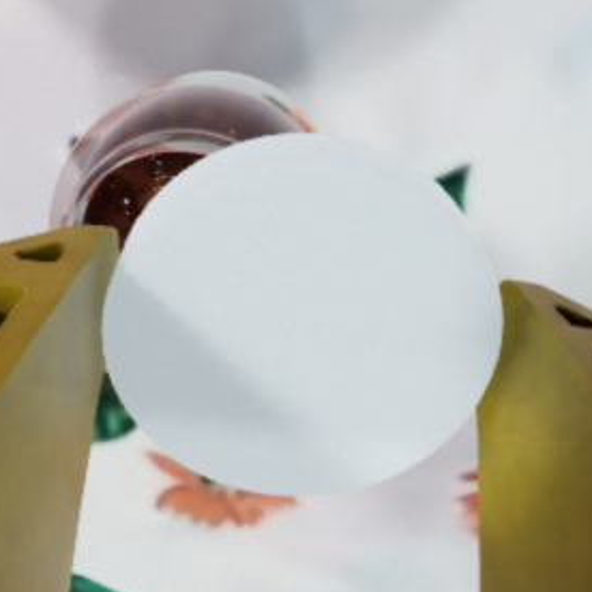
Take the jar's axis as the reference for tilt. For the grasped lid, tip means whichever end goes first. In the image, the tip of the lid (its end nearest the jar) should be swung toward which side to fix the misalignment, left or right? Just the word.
right
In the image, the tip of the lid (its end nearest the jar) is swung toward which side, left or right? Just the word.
left
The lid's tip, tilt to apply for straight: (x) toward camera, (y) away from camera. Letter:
y
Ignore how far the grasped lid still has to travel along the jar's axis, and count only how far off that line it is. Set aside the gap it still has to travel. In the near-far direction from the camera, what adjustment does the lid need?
Move it farther from the camera.
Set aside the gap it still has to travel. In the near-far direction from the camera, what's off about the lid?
It's too near the camera.
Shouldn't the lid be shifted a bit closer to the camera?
No
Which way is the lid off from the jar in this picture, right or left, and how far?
Right, 21 mm
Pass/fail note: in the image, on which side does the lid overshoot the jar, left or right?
Right
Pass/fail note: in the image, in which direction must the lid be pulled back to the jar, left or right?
Left
